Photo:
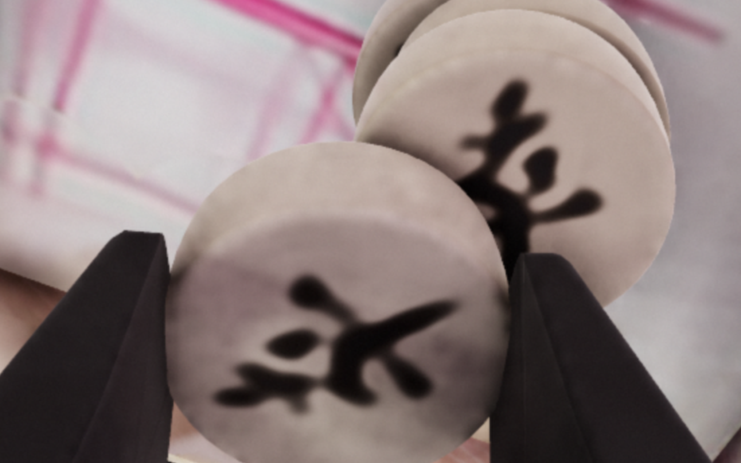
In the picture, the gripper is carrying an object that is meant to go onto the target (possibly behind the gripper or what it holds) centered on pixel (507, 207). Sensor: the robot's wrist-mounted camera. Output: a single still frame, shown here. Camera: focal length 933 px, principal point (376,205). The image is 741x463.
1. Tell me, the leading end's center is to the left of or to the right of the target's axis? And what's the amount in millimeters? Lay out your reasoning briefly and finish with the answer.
Leading end at (339,279), target at (507,207)
Gap along the axis ≈ 2.2 mm
Pushed straight on, it lands at (343,264)
Its miss has a component of 156.6 px left
Scale that way ≈ 12.17 px/mm
Offset = 156.6 / 12.17 = 12.9 mm
=> left, 12.9 mm
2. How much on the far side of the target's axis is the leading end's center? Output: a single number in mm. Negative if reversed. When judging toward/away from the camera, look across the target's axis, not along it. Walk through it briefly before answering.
Leading end at (339,279), target at (507,207)
Gap along the axis ≈ 2.2 mm
Pushed straight on, it lands at (343,264)
Its miss has a component of 75.2 px to the far side
Scale that way ≈ 10.33 px/mm
Offset = 75.2 / 10.33 = 7.3 mm
=> +7.3
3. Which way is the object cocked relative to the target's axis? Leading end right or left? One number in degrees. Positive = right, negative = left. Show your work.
Leading end at (339,279)
10 mm back along its center line: (337,358)
If it were straight, that would be at (320,356)
The difference has a component of 16.6 px right
At about 13.59 px/mm, that's 16.6 / 13.59 = 1.2 mm
Its rear end leans asin(1.2 / 10) = 7° that way, so its leading end points left
=> -7
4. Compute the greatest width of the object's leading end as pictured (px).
321 px
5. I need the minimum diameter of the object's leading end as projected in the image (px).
262 px
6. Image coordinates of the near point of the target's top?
(533,51)
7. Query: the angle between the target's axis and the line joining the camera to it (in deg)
30°
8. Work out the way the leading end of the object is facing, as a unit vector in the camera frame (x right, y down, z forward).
[-0.02, -0.51, 0.86]
